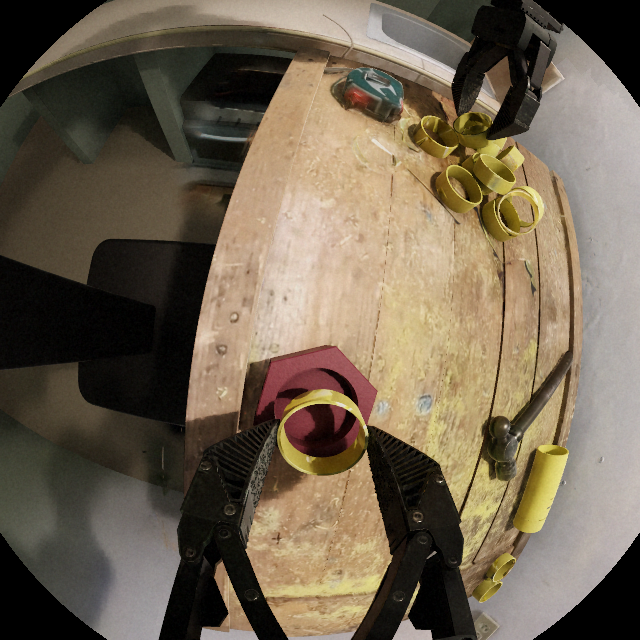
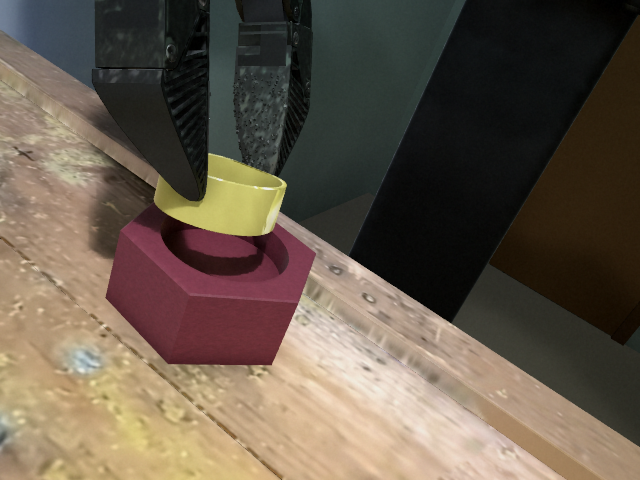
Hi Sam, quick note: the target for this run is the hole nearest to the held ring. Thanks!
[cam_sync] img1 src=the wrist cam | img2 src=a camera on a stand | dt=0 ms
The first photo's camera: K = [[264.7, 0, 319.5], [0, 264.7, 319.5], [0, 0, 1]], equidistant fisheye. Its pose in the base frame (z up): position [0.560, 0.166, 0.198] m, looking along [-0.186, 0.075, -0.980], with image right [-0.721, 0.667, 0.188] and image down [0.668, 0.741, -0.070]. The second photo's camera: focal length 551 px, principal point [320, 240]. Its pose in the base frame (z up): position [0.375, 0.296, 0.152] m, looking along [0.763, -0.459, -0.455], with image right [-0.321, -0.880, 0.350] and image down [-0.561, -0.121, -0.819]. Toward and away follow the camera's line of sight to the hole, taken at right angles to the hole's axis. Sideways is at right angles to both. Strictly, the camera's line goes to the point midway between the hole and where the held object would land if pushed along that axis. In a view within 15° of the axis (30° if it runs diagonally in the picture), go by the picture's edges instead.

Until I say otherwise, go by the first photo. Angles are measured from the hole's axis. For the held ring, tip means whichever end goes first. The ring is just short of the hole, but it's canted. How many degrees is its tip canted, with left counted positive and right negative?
-12°
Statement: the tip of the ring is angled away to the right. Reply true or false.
true
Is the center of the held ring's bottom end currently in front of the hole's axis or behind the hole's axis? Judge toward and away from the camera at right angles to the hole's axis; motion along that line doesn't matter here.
behind
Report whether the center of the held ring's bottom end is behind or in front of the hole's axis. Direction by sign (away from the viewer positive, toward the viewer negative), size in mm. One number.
8.0
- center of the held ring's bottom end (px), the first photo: [321, 426]
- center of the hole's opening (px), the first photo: [317, 409]
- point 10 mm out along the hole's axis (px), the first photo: [320, 413]
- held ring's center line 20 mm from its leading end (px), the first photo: [322, 441]
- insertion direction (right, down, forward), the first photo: [-0.19, 0.07, 0.98]
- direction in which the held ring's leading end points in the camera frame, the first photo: [-0.02, -0.05, 1.00]
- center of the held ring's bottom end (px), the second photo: [215, 213]
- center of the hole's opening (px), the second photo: [227, 241]
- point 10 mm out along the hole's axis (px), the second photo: [233, 222]
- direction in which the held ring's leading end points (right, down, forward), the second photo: [-0.30, 0.91, 0.28]
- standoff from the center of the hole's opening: 10.1 mm
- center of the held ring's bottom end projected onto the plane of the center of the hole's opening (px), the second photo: [209, 233]
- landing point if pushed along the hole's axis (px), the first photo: [318, 421]
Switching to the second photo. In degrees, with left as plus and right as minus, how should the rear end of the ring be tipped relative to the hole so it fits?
-2°
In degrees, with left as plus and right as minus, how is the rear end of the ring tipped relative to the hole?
+2°
